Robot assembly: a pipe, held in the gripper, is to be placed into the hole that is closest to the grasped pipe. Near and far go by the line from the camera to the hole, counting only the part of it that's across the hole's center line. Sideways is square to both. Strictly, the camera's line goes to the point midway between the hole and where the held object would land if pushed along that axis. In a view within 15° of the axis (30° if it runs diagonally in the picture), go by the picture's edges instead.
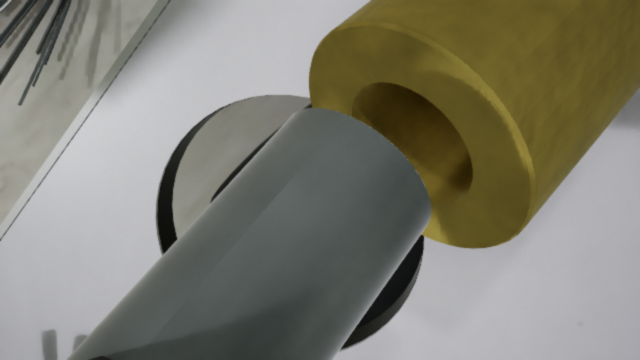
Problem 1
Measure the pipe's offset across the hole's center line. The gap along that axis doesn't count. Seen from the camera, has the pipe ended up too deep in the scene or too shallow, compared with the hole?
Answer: Too shallow

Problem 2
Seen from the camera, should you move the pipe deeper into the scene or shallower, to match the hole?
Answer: Deeper

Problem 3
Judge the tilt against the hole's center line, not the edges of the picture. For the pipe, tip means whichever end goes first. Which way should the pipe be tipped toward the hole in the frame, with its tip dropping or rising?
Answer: dropping

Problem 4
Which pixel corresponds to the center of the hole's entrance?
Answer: (409, 145)

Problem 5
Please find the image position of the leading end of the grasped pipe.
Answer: (356, 173)

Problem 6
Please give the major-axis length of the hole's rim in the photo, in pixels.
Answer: 148 px

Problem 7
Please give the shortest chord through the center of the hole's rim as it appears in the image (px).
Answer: 85 px

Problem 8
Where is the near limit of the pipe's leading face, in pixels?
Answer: (390, 139)

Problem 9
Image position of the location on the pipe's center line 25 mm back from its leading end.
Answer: (226, 333)

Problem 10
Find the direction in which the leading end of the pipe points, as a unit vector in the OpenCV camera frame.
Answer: [0.57, -0.68, 0.46]

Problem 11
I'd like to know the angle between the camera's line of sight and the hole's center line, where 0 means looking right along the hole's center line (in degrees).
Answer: 55 degrees

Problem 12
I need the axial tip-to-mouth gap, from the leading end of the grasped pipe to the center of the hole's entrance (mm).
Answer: 17.0 mm

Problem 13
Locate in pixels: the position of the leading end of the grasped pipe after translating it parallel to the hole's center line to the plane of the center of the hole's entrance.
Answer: (436, 98)
